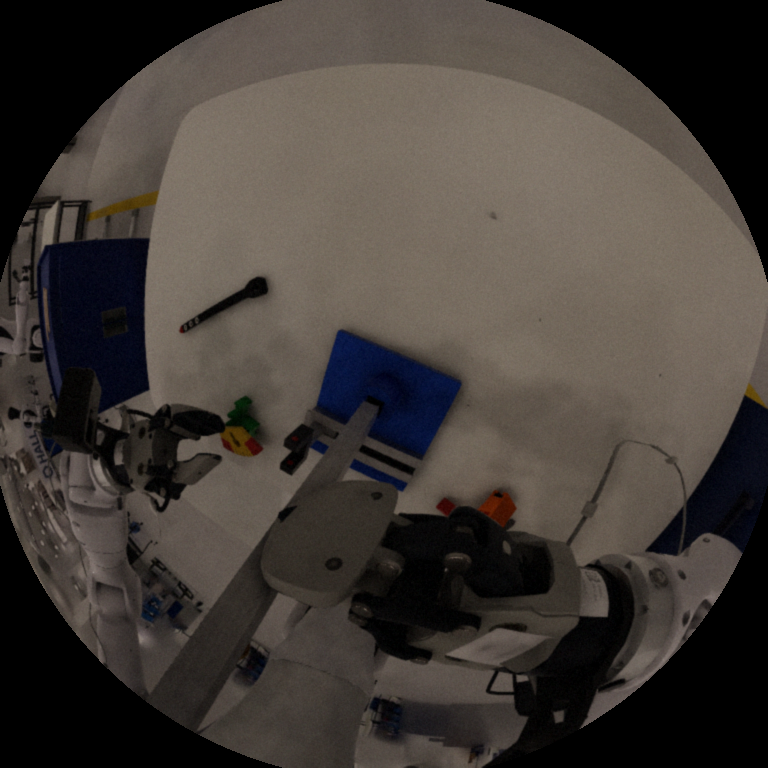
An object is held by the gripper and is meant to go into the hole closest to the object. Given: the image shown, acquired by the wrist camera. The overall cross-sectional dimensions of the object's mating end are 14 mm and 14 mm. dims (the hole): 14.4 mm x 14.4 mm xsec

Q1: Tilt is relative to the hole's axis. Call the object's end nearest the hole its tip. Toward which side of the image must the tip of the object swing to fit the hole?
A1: Right

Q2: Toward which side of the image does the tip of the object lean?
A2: Left

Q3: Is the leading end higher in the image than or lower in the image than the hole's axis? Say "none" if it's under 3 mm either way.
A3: none

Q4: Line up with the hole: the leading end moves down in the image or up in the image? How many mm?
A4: 0.3 mm down

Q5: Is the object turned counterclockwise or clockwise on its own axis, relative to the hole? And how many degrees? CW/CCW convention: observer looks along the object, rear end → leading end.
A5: 5° counterclockwise

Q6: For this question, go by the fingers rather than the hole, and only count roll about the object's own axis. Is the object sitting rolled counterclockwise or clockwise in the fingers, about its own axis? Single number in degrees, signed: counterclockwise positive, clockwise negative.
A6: -1
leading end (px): (369, 410)
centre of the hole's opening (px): (373, 406)
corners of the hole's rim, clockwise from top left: (368, 395), (384, 402), (378, 417), (362, 410)
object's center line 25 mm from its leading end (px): (360, 424)
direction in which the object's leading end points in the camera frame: [0.21, -0.32, 0.92]
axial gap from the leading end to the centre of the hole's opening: 9.7 mm
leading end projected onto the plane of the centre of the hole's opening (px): (372, 406)
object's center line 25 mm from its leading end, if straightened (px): (359, 424)
